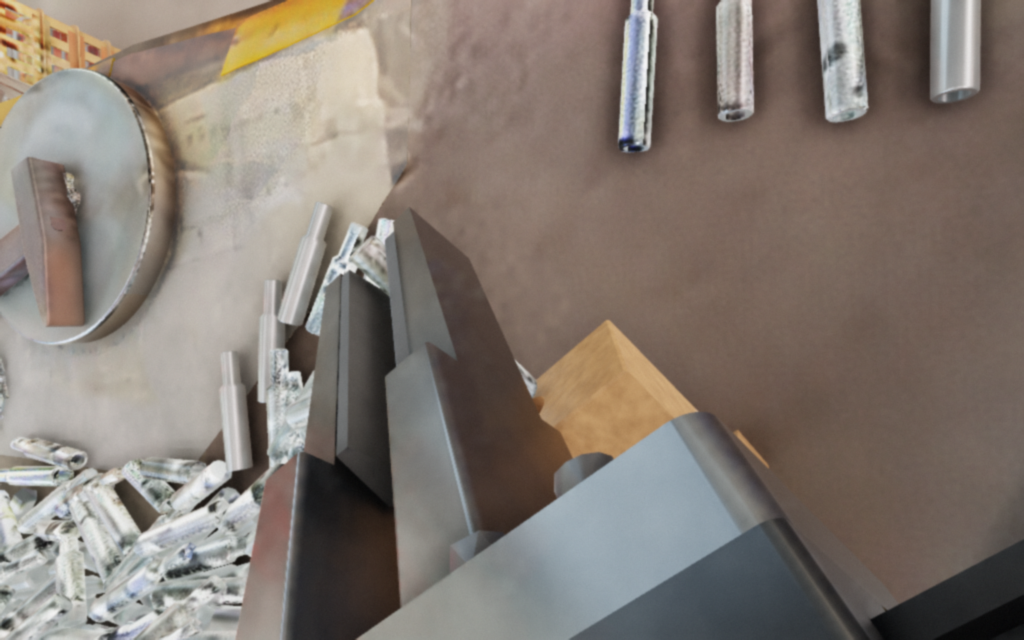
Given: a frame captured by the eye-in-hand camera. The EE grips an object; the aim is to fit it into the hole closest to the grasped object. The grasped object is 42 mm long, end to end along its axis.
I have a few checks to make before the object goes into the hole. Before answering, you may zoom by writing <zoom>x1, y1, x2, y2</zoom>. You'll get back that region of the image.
<zoom>470, 360, 600, 490</zoom>
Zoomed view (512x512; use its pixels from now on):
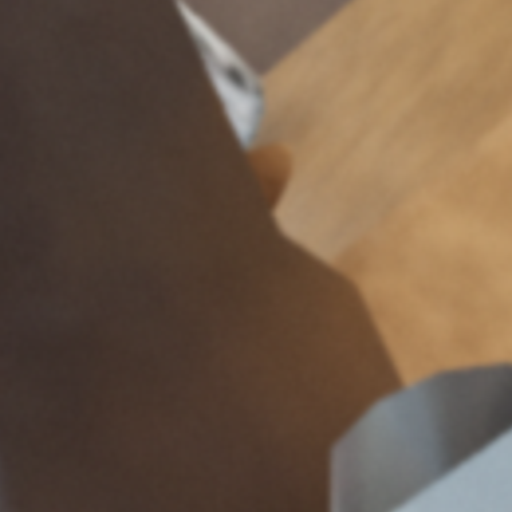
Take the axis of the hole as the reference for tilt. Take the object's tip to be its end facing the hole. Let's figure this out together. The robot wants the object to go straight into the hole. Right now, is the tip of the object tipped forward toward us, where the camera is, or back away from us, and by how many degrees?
Back away from us, 6 degrees.
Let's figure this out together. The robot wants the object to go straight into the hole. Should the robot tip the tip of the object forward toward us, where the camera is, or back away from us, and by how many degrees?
Forward toward us, 6 degrees.
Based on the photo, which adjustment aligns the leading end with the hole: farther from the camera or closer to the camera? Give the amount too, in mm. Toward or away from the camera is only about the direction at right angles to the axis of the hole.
Closer, 5.5 mm
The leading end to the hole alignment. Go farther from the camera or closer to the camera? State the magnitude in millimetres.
Closer, 5.5 mm
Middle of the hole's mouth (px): (219, 221)
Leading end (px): (204, 148)
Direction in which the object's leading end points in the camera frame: [0.67, 0.67, 0.31]
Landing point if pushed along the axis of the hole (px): (220, 163)
